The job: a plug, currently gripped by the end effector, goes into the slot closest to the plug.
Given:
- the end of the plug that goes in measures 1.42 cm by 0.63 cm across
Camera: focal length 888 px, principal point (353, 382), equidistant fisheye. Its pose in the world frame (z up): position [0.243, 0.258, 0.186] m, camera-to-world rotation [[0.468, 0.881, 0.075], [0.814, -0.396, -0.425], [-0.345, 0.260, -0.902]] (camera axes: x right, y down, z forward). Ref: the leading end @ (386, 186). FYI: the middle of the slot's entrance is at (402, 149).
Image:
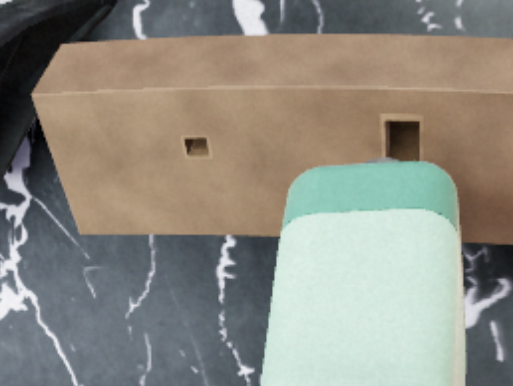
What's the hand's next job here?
Roll the plug 5.0° clockwise, as seen from its back end. Move the plug 2 mm to the right and 8 mm away from the viewer. Then push it straight in.
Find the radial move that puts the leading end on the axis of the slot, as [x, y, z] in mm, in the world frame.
[6.0, -3.2, -5.4]
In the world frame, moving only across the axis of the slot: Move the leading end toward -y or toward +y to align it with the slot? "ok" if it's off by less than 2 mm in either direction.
-y
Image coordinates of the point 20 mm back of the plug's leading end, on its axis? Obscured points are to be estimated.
(381, 263)
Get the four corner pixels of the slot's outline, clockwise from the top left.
(384, 120), (419, 121), (419, 177), (386, 176)
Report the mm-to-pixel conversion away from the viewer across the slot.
3.7
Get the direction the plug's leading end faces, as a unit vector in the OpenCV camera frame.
[0.07, -0.80, 0.59]
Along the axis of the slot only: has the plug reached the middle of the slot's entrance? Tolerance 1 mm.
no
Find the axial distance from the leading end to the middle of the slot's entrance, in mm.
22 mm
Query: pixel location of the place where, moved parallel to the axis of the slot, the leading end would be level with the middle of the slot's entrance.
(393, 116)
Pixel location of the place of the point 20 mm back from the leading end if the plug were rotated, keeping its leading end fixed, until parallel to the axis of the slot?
(378, 263)
